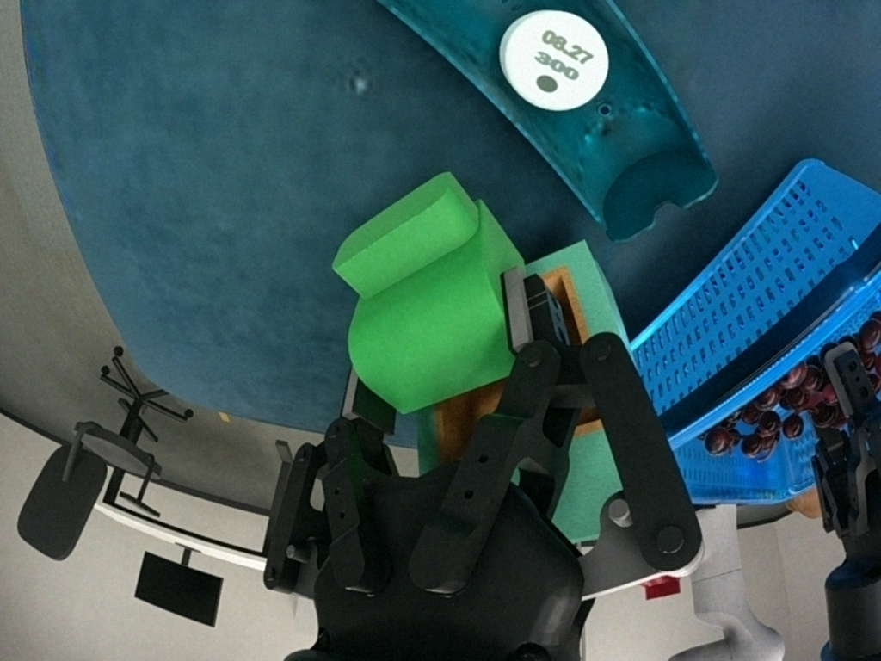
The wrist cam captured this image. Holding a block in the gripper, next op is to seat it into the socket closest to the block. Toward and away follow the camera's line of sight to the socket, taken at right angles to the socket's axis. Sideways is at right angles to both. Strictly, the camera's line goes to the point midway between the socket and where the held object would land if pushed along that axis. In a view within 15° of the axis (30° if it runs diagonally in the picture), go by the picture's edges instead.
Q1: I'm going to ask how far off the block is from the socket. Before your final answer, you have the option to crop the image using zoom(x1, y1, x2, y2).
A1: zoom(350, 130, 750, 530)
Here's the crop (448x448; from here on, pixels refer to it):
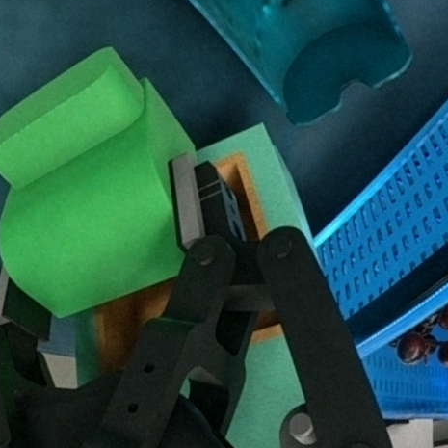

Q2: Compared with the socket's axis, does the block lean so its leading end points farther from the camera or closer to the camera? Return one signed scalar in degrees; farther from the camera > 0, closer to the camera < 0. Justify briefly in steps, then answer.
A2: Leading end at [130, 227]
50 mm back along its center line: [46, 137]
If it were straight, that would be at [49, 161]
The difference has a component of 22.3 px farther from the camera
At about 1.84 px/mm, that's 22.3 / 1.84 = 12.1 mm
Its tail end leans asin(12.1 / 50) = 14° that way, so its leading end points closer to the camera
=> -14

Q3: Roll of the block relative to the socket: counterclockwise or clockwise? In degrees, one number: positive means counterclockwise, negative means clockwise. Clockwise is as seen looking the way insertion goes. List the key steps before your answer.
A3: Across its leading end, its midline runs from [67, 255] to [202, 194]
Matched to the socket, that would run from [67, 254] to [203, 195]
So it's rolled about 1° counterclockwise
=> +1

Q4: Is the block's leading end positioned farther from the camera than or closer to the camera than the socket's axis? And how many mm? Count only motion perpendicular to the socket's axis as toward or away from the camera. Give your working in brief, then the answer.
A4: Leading end at [130, 227], socket at [174, 264]
Gap along the axis ≈ 12.2 mm
Pushed straight in, it lands at [145, 239]
Its miss has a component of 38.9 px farther from the camera
Scale that way ≈ 2.08 px/mm
Offset = 38.9 / 2.08 = 18.7 mm
=> farther, 18.7 mm

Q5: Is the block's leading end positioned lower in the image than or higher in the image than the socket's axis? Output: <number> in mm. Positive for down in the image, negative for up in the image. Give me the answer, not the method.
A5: -0.2

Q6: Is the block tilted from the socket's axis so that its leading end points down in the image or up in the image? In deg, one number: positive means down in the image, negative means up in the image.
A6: +7

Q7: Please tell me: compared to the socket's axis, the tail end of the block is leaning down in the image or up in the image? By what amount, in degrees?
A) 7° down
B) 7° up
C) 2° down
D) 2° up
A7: B

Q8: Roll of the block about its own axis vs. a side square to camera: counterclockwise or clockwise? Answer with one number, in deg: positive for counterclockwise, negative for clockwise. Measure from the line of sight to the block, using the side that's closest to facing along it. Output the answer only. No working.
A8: -29
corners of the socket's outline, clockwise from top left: [94, 220], [235, 161], [282, 323], [107, 370]
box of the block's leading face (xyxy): [58, 144, 213, 318]
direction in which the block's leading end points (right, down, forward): [0.58, 0.60, 0.55]
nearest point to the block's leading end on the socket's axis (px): [161, 253]
